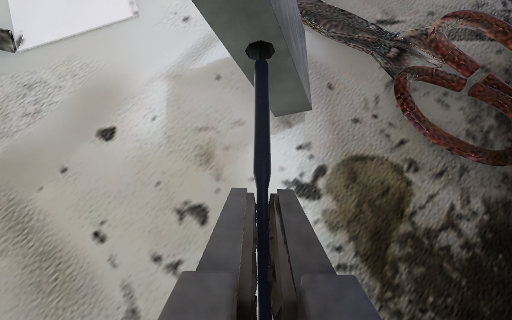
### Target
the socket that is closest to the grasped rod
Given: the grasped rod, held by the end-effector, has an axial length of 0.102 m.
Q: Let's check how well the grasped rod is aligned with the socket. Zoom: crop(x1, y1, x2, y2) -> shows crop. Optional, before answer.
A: crop(200, 10, 350, 160)
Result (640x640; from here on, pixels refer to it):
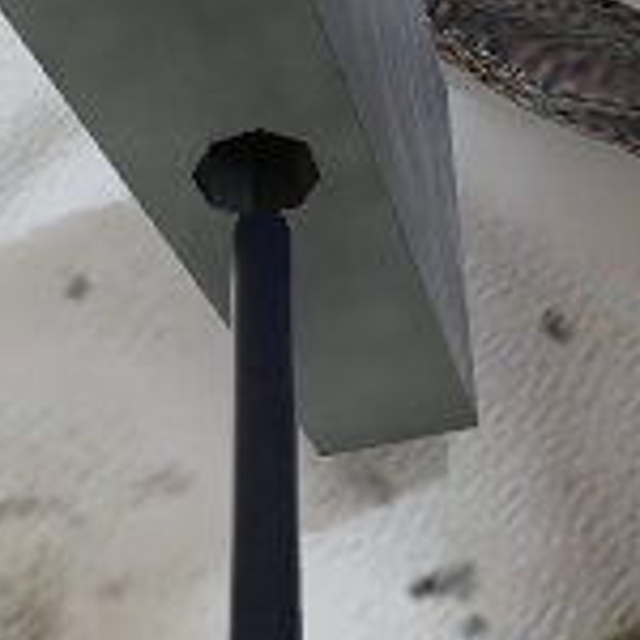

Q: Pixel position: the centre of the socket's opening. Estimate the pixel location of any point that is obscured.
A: (256, 176)

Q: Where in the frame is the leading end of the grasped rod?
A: (262, 232)

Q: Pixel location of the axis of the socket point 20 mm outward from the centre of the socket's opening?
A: (263, 376)

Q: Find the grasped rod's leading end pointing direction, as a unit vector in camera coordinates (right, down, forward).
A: [0.00, -0.85, 0.52]

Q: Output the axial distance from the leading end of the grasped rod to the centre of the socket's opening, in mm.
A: 6 mm

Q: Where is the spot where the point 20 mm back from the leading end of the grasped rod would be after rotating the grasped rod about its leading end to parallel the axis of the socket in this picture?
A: (268, 438)

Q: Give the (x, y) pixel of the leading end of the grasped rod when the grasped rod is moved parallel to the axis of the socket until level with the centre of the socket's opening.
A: (260, 180)

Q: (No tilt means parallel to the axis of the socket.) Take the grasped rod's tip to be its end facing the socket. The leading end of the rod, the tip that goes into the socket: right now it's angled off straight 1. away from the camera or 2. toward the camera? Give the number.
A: 1

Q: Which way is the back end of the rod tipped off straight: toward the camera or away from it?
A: The back end is tipped toward the camera.

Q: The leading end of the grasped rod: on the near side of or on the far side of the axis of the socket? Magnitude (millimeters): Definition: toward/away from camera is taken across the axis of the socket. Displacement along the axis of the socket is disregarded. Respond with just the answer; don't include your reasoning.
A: Far side, 1 mm

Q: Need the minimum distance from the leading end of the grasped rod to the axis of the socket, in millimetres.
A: 1 mm
